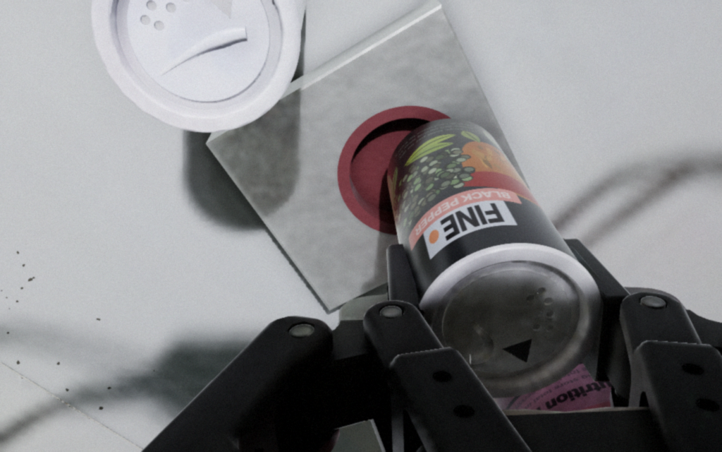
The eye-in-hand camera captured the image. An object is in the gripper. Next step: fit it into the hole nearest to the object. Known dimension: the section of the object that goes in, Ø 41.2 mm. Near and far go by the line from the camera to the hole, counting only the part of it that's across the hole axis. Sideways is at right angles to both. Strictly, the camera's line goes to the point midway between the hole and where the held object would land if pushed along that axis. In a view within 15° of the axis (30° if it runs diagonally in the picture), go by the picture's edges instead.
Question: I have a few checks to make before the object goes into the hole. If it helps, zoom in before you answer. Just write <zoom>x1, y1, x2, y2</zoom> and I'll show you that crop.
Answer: <zoom>220, 40, 570, 390</zoom>
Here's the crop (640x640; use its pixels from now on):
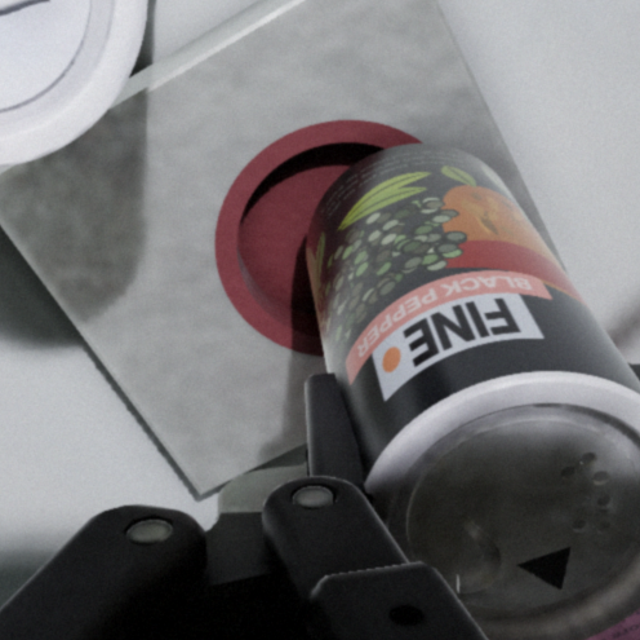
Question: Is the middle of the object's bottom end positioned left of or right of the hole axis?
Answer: right
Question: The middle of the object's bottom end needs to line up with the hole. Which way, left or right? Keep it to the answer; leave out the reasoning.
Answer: left
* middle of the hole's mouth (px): [342, 245]
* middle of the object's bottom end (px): [412, 246]
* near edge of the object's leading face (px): [380, 150]
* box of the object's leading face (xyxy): [306, 143, 519, 340]
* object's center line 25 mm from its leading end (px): [436, 303]
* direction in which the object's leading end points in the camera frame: [-0.04, -0.47, 0.88]
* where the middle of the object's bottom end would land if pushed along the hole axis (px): [407, 233]
